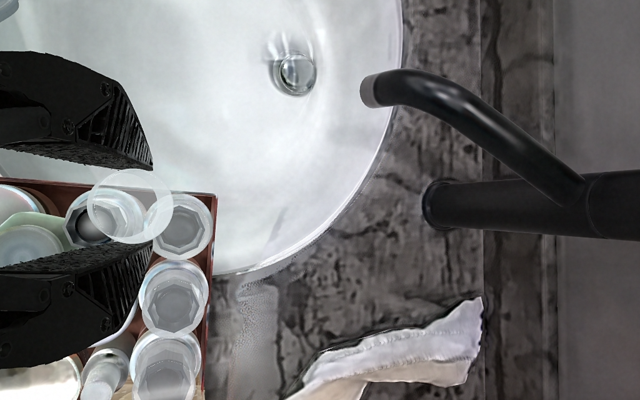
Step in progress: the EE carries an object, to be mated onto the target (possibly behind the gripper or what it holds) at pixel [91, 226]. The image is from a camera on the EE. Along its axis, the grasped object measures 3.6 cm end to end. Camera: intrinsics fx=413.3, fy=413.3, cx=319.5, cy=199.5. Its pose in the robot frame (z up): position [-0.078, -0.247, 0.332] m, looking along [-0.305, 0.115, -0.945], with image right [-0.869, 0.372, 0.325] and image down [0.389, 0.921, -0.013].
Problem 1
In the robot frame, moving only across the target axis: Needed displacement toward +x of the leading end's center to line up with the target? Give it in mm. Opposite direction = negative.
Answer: 18.4
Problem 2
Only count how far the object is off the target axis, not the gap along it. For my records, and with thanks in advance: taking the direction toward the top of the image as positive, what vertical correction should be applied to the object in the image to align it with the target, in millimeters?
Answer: -10.5 mm
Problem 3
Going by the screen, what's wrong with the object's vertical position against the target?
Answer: It's high
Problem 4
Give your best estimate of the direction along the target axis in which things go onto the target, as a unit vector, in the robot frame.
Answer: [0.00, 0.00, -1.00]
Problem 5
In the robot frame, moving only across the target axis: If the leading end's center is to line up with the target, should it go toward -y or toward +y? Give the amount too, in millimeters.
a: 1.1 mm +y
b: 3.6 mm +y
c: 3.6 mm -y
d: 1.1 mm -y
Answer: b
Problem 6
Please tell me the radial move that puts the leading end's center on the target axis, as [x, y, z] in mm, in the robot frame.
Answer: [18.4, 3.6, 0.0]
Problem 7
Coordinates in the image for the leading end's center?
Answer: [123, 205]
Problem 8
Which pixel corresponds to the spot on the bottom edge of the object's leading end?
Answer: [123, 237]
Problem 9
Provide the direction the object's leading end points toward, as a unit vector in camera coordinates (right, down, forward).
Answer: [-0.54, 0.00, 0.84]
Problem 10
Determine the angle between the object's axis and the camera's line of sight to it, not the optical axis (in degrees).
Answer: 7 deg
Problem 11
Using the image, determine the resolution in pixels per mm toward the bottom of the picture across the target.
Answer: 2.0
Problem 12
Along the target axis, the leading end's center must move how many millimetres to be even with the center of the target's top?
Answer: Can't tell exactly from nearly end-on: roughly 8 to 33 mm. A side view would help.
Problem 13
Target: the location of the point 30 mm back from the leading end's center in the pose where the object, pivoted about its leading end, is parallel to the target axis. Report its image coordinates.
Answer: [114, 205]
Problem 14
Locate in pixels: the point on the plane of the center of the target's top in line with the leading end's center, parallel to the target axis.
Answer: [126, 205]
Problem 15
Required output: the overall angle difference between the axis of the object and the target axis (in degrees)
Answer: 13 deg
